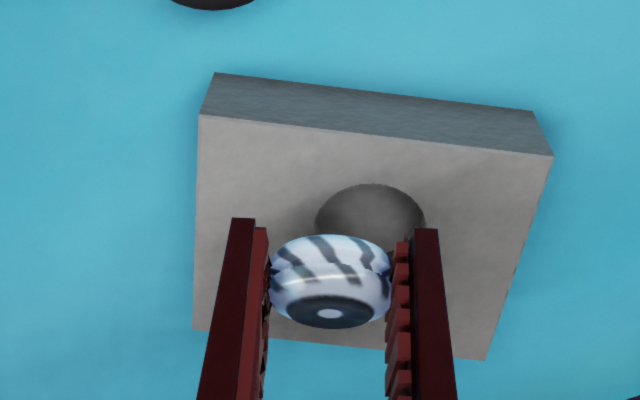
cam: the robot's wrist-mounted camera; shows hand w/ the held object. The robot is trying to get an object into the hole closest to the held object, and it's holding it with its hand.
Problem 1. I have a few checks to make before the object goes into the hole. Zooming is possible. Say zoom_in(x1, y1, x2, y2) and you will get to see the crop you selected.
zoom_in(130, 10, 490, 370)
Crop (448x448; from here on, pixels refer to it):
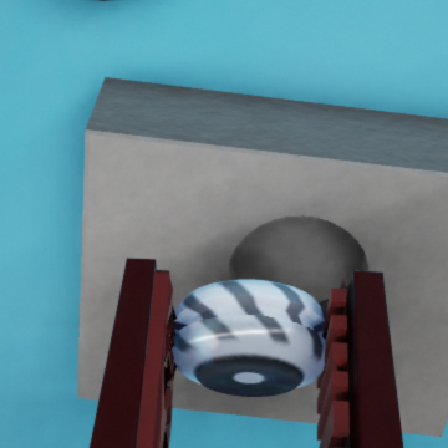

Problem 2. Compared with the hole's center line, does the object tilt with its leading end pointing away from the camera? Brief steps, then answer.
If it were straight, the object would be seen about 37° from end-on
It's seen about 64° from end-on
Its back end leans 64 - 37 = 27° away from the camera, so its leading end points towards the camera
Answer: No

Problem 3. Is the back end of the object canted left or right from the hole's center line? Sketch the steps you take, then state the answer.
Leading end at [251, 301]
10 mm back along its center line: [249, 365]
If it were straight, that would be at [250, 345]
The difference has a component of 2.4 px left
At about 7.14 px/mm, that's 2.4 / 7.14 = 0.3 mm
Its back end leans asin(0.3 / 10) = 2° that way, so its leading end points right
Answer: Left

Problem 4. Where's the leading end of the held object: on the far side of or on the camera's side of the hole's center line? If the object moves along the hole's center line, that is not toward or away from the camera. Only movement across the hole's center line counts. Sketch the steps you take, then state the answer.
Leading end at [251, 301], hole at [298, 275]
Gap along the axis ≈ 18.9 mm
Pushed straight in, it lands at [253, 232]
Its miss has a component of 43.7 px towards the camera
Scale that way ≈ 4.94 px/mm
Offset = 43.7 / 4.94 = 8.8 mm
Answer: Camera's side

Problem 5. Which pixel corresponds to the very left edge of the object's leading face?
[184, 300]

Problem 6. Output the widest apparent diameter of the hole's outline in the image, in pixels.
141 px

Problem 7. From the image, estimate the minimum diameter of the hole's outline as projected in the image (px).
113 px

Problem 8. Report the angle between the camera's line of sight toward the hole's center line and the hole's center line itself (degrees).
36°

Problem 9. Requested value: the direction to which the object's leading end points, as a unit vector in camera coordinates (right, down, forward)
[0.04, -0.86, 0.50]
